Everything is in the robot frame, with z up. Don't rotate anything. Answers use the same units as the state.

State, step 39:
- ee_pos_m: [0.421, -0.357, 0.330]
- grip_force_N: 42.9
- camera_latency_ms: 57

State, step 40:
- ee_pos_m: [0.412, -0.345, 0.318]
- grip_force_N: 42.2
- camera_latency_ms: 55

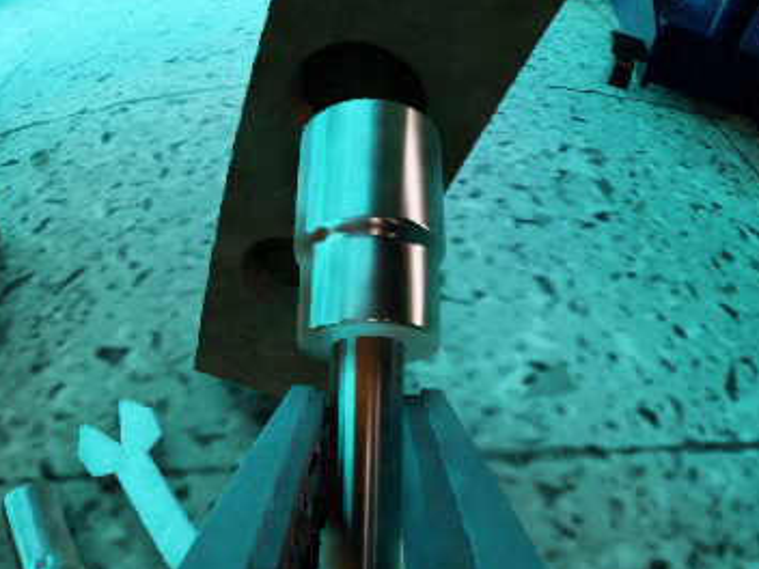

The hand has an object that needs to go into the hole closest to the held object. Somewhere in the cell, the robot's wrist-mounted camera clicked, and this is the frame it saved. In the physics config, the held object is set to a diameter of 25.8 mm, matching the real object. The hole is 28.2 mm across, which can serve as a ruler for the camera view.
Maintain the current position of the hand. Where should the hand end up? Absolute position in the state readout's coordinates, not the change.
[0.412, -0.345, 0.318]
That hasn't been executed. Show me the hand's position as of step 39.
[0.421, -0.357, 0.330]
